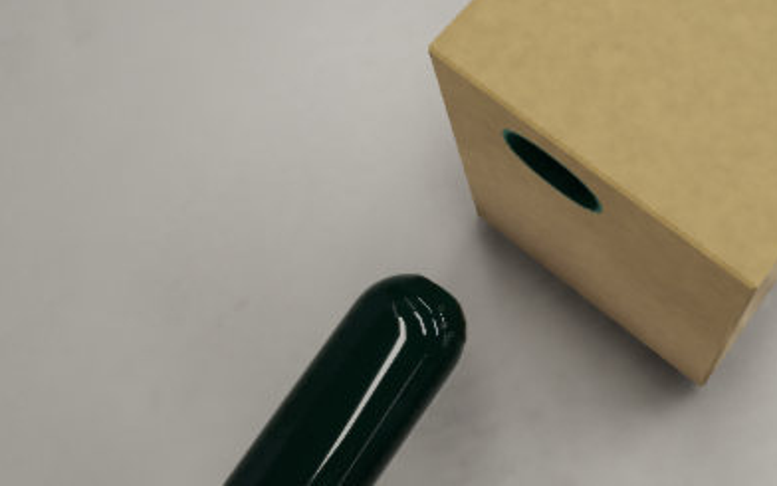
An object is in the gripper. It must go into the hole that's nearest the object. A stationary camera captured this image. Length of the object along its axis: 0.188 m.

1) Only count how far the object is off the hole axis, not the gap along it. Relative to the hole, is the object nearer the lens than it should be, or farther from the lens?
Nearer
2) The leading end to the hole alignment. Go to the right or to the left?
right
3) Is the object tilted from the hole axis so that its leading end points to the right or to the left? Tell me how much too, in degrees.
5° left
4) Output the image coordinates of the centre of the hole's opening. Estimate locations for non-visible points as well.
(551, 171)
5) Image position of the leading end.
(439, 286)
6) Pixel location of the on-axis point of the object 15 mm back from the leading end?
(360, 398)
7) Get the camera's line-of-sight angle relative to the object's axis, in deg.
83
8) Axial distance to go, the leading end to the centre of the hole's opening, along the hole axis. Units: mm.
20.0 mm
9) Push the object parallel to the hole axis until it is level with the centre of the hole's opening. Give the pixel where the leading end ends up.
(546, 160)
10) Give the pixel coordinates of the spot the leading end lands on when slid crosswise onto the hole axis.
(447, 296)
